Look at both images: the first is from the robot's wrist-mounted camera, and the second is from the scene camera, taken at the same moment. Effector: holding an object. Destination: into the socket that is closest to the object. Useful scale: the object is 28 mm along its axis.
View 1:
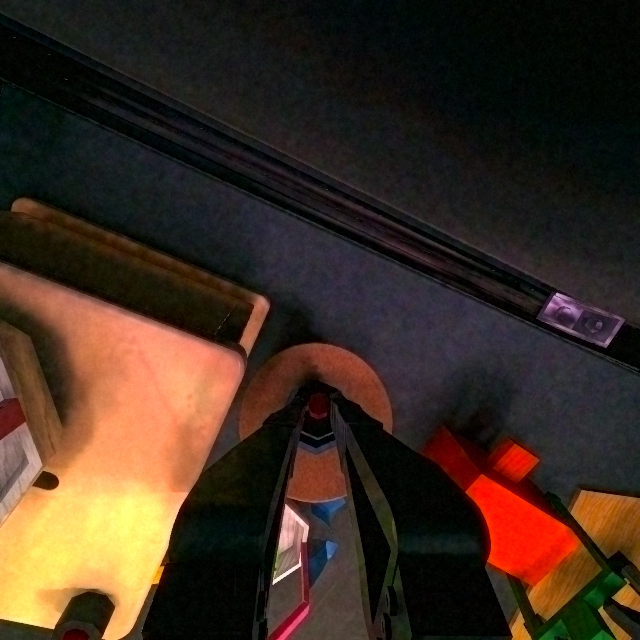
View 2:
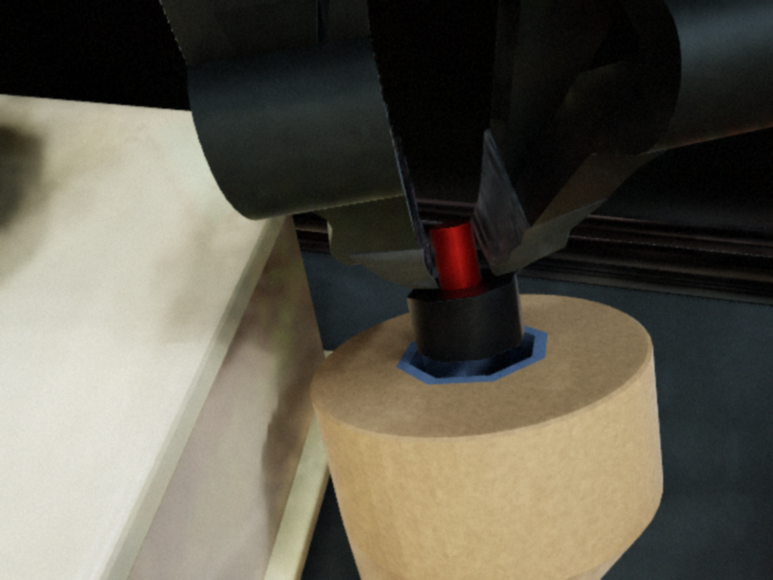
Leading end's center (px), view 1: (317, 412)
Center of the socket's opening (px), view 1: (316, 416)
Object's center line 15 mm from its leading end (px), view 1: (318, 408)
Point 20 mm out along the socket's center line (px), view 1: (317, 412)
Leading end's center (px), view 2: (471, 341)
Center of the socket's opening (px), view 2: (472, 349)
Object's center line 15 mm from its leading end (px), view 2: (460, 280)
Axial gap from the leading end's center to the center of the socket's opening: 1 mm
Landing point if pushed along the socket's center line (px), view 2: (472, 346)
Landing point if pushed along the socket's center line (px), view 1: (317, 412)
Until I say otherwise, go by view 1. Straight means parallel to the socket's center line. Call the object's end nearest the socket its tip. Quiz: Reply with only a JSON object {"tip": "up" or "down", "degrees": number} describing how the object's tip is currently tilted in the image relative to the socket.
{"tip": "down", "degrees": 3}
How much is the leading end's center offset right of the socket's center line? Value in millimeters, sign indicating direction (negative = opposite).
+1
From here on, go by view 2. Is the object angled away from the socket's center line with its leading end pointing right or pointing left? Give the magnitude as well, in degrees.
1° right
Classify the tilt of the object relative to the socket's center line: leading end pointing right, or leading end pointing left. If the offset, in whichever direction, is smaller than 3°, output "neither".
neither
